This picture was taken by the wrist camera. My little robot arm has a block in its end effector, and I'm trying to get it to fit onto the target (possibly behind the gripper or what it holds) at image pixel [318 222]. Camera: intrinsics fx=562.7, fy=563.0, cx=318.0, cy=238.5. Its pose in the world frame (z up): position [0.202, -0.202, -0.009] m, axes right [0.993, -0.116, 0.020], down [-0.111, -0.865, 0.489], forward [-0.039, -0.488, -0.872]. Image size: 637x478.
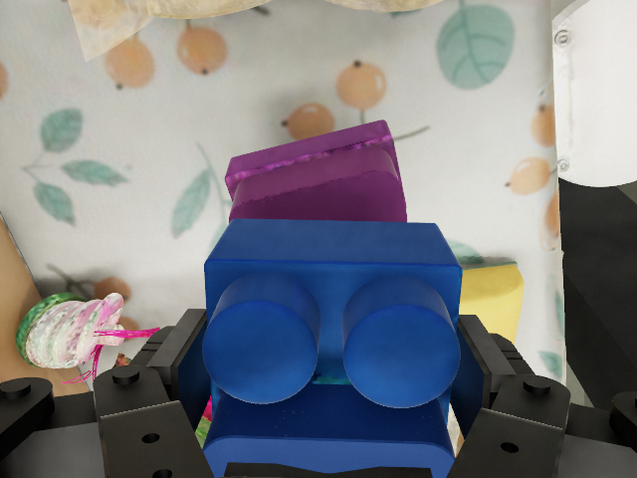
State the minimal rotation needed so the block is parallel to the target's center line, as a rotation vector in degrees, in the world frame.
[11, 2, 0]
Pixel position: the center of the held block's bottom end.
(331, 315)
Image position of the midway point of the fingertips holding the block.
(330, 347)
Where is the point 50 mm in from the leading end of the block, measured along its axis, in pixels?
(329, 411)
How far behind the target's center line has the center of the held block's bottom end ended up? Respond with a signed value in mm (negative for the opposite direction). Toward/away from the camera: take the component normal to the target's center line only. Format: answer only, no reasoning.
+20.9
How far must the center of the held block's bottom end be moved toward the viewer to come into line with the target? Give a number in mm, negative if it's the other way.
+20.9
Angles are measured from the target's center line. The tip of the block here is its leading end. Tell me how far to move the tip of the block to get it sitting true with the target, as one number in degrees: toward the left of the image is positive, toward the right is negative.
3°
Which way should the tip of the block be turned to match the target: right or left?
Left
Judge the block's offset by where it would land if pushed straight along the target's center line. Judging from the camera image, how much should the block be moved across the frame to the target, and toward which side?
2.6 mm toward the left
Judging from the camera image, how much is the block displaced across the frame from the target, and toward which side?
2.6 mm toward the right
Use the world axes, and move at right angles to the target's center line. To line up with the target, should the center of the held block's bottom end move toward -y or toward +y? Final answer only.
+y
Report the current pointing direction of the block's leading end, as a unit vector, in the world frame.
[0.03, -0.19, -0.98]
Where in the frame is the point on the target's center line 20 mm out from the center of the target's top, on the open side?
(319, 253)
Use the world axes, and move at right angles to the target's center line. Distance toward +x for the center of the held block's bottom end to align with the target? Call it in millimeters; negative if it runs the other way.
-1.3
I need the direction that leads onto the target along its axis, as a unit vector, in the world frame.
[0.00, 0.00, -1.00]
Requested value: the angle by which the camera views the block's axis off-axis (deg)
26°
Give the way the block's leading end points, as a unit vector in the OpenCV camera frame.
[0.03, -0.32, 0.95]
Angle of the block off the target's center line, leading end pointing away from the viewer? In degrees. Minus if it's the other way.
+11
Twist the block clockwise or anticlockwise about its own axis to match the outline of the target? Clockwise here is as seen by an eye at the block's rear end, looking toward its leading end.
Anticlockwise
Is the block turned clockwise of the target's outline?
Yes.
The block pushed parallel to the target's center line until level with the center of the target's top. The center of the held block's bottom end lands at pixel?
(329, 274)
